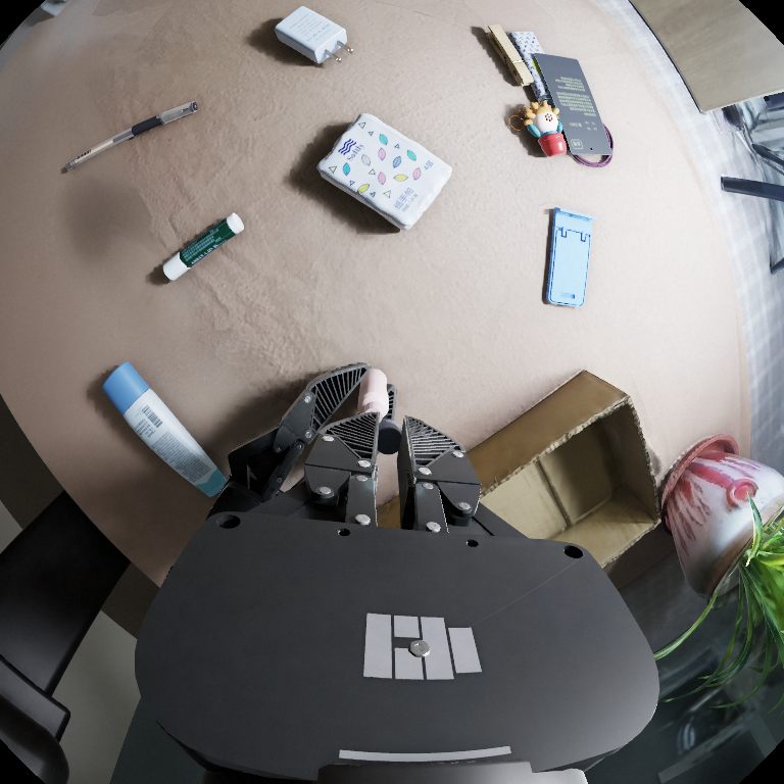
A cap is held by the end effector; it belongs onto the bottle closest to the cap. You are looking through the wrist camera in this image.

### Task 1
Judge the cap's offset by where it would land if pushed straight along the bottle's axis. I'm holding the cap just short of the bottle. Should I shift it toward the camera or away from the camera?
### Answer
I should shift it away from the camera.
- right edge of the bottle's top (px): (382, 416)

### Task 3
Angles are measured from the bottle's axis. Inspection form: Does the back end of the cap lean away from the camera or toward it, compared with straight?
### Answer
The back end leans 7° toward the camera.

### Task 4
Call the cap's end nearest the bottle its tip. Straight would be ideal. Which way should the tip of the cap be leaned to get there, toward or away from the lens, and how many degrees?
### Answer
Toward the lens, 7°
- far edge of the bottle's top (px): (373, 425)
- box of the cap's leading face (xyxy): [374, 419, 401, 445]

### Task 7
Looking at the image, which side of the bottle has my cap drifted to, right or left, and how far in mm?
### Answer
Right, 8.6 mm

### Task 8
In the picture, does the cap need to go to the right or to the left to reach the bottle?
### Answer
It needs to go to the left.
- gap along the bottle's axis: 26.2 mm
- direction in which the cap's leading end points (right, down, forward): [-0.02, -0.22, 0.98]
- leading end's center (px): (388, 432)
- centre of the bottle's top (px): (373, 416)
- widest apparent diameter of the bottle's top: 18 px
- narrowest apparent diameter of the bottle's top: 17 px

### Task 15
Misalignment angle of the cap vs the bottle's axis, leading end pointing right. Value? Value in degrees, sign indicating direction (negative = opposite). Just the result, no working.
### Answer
1
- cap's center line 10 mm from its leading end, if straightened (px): (388, 440)
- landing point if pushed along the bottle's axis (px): (386, 413)
